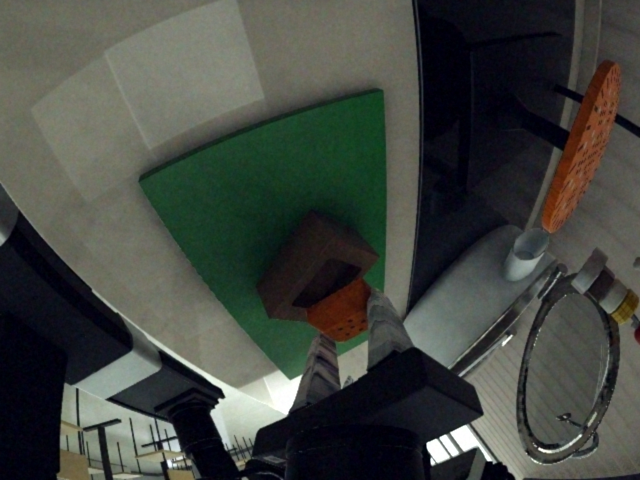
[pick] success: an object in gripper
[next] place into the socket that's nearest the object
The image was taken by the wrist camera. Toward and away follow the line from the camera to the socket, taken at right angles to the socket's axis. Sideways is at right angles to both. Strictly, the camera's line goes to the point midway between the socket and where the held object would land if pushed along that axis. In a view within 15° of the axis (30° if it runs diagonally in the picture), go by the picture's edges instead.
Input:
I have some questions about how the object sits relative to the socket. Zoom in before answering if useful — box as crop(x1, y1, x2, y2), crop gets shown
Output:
crop(250, 220, 420, 390)
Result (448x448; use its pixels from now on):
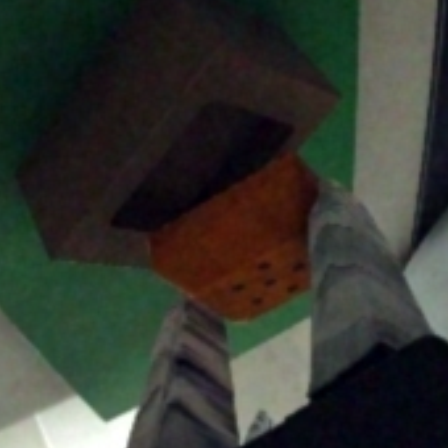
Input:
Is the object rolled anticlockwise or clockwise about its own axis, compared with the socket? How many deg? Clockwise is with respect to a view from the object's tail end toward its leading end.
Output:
clockwise, 17°
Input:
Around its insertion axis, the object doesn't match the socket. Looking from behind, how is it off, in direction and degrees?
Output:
Clockwise by 17°
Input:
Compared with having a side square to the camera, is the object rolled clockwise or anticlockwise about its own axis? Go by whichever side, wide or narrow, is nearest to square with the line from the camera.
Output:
anticlockwise
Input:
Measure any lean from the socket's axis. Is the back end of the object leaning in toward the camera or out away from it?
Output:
toward
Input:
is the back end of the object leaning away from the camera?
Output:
no
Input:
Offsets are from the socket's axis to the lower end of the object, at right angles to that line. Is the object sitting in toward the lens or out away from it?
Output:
out
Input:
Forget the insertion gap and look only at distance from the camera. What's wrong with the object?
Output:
Too far from the camera.
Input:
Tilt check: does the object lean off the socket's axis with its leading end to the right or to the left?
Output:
right
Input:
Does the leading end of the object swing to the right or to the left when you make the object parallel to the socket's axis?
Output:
left
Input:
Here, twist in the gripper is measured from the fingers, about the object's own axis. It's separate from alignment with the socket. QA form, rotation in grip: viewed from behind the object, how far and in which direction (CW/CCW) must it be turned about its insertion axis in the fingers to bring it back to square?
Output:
15° CCW
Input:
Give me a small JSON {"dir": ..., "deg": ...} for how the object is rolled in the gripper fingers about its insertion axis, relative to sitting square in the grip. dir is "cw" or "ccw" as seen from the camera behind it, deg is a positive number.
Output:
{"dir": "cw", "deg": 15}
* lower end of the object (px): (250, 222)
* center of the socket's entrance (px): (204, 176)
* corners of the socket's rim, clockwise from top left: (209, 97), (298, 127), (200, 238), (105, 226)
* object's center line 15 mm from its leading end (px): (266, 269)
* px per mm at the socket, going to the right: 3.8
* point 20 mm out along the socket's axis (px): (241, 232)
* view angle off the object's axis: 54°
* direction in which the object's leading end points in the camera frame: [-0.19, -0.61, 0.77]
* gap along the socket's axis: 15 mm
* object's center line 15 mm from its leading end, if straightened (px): (280, 266)
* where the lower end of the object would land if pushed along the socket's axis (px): (222, 180)
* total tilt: 15°
